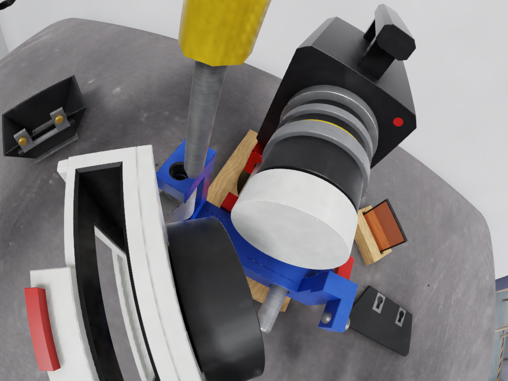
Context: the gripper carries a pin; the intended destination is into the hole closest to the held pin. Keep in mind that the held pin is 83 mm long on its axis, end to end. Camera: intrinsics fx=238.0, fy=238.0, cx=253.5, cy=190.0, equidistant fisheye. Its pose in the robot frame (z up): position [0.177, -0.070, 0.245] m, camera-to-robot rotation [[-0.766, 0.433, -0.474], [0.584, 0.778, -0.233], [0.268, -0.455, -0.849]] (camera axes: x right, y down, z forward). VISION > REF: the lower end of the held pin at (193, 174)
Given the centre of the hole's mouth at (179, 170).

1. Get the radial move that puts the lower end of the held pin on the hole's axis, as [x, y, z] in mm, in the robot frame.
[0.2, -9.9, 0.0]
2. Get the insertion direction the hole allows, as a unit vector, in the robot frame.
[0.00, 0.00, -1.00]
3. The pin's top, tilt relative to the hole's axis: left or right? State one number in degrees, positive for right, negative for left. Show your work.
Leading end at (193, 174)
50 mm back along its center line: (214, 51)
If it were straight, that would be at (210, 49)
The difference has a component of 3.3 px right
At about 4.88 px/mm, that's 3.3 / 4.88 = 0.7 mm
Its top leans asin(0.7 / 50) = 1° that way, so its leading end points left
Answer: 1
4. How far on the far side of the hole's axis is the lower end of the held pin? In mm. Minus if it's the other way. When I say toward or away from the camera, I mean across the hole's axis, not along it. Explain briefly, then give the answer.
Leading end at (193, 174), hole at (179, 170)
Gap along the axis ≈ 11.6 mm
Pushed straight in, it lands at (191, 189)
Its miss has a component of 17.6 px closer to the camera
Scale that way ≈ 2.1 px/mm
Offset = 17.6 / 2.1 = 8.4 mm
Answer: -8.4
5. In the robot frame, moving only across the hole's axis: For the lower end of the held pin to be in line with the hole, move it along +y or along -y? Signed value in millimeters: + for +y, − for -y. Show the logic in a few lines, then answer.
Move right ≈ -5.3 mm, along [-0.85, 0.52, 0.00]
Move farther from the camera ≈ 8.4 mm, along [-0.52, -0.85, 0.00]
y: -5.3 × 0.52 + 8.4 × -0.85 = -9.9 mm
Answer: -9.9
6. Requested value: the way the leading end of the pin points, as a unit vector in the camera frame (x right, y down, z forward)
[-0.28, 0.44, 0.85]
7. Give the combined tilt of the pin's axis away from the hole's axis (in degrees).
1°
